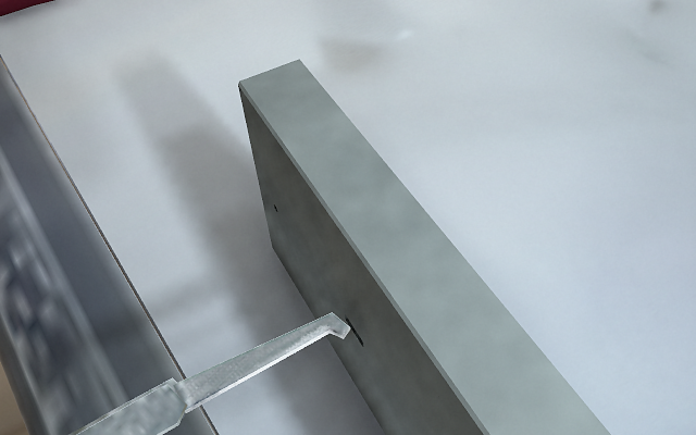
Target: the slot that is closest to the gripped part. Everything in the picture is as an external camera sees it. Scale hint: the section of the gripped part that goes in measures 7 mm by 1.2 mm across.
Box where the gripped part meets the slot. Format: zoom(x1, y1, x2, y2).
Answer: zoom(250, 230, 430, 410)
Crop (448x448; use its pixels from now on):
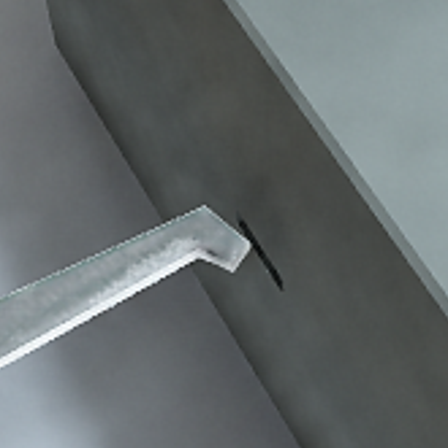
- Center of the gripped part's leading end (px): [237, 225]
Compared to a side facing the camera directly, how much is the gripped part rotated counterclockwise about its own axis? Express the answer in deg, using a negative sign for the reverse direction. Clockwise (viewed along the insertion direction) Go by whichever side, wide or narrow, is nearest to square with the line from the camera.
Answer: 27
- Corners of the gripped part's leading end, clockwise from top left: [219, 196], [254, 248], [255, 255], [220, 203]
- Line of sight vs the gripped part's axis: 78°
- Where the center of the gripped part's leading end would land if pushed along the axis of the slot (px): [261, 213]
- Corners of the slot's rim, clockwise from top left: [236, 208], [283, 281], [283, 294], [237, 222]
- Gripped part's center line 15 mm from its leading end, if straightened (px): [75, 307]
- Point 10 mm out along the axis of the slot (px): [158, 302]
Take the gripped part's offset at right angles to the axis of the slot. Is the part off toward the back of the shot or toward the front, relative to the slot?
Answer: Toward the front
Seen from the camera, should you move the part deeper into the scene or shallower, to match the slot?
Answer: Deeper
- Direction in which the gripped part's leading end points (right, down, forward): [0.86, -0.43, 0.28]
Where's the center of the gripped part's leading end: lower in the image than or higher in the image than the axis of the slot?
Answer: Higher
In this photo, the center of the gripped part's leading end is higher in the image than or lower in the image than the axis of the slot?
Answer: Higher
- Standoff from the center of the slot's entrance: 2.3 mm
